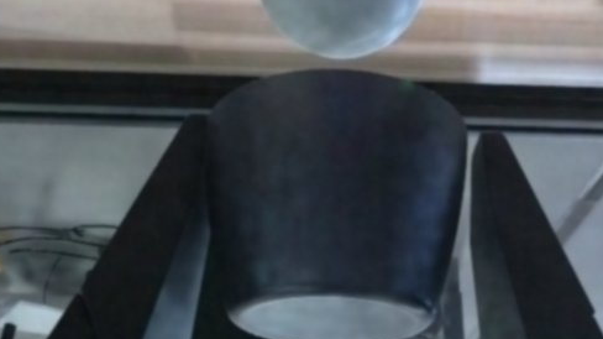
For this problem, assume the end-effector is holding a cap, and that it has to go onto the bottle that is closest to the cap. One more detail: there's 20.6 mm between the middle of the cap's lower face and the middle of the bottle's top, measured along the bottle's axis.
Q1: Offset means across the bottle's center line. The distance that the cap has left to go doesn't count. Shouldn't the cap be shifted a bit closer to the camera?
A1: Yes

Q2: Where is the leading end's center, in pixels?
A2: (337, 141)

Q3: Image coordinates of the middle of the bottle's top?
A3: (339, 41)

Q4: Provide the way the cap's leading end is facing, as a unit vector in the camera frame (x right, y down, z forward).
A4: [0.02, -0.85, 0.52]

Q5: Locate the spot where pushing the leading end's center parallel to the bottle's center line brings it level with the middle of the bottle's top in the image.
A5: (340, 46)

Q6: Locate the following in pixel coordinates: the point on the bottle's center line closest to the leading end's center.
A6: (336, 137)
